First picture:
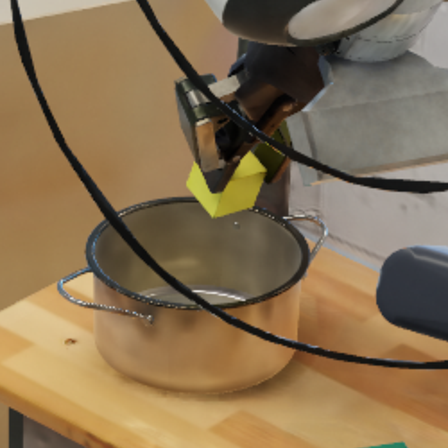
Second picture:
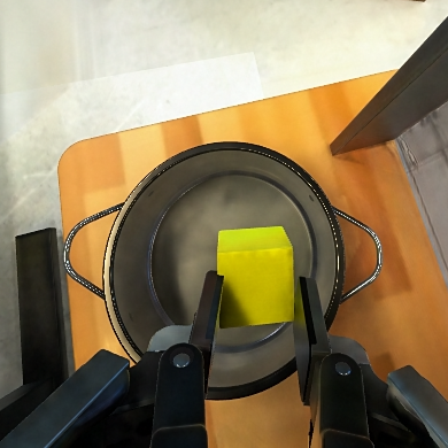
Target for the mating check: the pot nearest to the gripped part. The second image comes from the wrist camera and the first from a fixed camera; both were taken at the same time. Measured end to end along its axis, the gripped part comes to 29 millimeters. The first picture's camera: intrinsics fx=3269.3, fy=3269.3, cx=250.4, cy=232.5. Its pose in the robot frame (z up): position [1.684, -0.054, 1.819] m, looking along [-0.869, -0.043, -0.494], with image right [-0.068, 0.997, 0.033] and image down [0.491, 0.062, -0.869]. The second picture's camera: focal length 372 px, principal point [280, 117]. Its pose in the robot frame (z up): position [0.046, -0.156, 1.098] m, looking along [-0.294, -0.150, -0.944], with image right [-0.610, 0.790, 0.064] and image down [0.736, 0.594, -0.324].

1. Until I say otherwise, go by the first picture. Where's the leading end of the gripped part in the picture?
[219, 196]
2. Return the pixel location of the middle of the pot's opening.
[198, 250]
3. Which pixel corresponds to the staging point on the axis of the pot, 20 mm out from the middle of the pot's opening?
[198, 219]
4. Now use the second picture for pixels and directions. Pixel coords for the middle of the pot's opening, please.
[226, 257]
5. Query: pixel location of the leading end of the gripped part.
[251, 259]
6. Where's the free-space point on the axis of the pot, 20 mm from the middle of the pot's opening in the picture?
[223, 258]
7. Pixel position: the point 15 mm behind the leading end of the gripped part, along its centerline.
[254, 272]
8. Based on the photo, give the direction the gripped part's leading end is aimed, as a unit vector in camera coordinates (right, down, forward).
[-0.14, 0.00, 0.99]
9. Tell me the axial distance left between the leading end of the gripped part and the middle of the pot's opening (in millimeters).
31 mm
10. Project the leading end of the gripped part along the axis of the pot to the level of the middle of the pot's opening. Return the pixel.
[252, 257]
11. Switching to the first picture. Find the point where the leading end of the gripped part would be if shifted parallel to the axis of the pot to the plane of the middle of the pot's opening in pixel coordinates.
[217, 244]
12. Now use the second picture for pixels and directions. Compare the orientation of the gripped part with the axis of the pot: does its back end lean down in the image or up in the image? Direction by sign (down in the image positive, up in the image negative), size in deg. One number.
19
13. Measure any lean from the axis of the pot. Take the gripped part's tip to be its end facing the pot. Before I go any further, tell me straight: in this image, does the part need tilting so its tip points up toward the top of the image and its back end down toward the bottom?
No
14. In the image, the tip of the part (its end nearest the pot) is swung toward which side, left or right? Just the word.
left
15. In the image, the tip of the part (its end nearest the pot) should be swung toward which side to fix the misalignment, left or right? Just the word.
right
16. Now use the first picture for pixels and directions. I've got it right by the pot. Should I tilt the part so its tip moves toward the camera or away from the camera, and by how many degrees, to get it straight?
Tip toward the camera, 13°
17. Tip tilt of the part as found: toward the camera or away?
As found, the tip is tilted 13° away from the camera.
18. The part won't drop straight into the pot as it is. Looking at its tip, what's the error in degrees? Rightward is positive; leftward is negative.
-14°
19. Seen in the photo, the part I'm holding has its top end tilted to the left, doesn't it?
No
